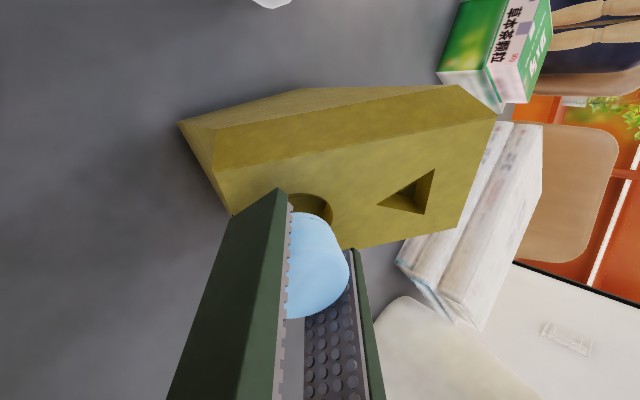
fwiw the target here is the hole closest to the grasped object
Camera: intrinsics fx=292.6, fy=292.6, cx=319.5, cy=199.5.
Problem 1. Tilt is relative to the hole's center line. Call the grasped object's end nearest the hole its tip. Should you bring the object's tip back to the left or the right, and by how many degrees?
The right, 5°

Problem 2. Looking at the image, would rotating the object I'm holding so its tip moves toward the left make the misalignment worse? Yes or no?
Yes

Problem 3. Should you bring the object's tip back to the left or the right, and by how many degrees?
The right, 5°

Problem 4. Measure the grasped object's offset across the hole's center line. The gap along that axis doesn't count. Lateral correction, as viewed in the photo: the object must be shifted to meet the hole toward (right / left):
Right

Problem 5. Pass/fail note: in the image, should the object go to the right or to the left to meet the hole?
To the right

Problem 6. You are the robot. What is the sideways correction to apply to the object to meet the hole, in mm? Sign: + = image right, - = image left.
+3.0 mm

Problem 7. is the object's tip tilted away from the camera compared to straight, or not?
yes

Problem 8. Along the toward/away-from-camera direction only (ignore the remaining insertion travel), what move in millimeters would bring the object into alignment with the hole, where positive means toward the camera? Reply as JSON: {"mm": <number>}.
{"mm": -5.3}

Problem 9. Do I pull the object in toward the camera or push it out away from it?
Push it out away from the camera, 5.3 mm.

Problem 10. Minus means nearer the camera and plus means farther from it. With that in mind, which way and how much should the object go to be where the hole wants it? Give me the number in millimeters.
+5.3 mm
